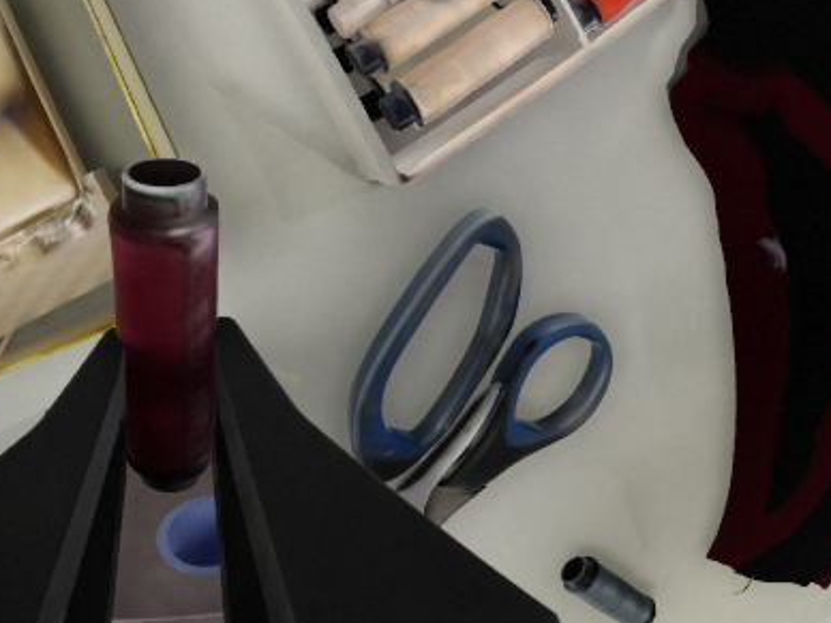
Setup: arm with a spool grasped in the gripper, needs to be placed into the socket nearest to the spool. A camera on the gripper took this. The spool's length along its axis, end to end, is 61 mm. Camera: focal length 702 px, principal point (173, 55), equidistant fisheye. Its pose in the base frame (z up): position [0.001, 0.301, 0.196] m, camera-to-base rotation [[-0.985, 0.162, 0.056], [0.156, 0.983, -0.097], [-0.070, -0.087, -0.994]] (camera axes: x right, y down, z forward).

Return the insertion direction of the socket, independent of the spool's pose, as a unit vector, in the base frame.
[0.00, 0.94, -0.34]

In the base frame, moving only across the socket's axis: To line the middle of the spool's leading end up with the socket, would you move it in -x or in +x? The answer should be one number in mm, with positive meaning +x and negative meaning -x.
-3.6

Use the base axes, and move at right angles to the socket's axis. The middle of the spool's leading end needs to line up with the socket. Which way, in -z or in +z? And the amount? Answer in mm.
-z, 1.8 mm

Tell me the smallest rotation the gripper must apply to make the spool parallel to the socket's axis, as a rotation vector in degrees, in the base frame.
[-1, 3, 9]

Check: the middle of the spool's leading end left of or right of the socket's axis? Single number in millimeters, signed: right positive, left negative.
-3.9

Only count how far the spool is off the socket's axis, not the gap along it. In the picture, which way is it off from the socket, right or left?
left

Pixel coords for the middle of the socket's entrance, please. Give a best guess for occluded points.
(208, 533)

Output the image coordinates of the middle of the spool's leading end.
(170, 470)

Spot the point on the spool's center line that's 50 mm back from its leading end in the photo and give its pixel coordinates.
(165, 237)

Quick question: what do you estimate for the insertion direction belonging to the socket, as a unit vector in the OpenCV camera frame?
[0.17, 0.95, 0.24]

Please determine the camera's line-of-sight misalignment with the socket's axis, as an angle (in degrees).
37.1 deg

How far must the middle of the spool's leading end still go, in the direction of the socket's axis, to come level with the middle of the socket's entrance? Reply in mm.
23.8 mm

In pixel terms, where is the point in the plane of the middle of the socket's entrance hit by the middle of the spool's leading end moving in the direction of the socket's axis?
(191, 542)

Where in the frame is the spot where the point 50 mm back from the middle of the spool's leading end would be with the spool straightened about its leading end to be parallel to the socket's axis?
(111, 244)

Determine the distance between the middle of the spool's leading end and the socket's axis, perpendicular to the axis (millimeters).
4.1 mm
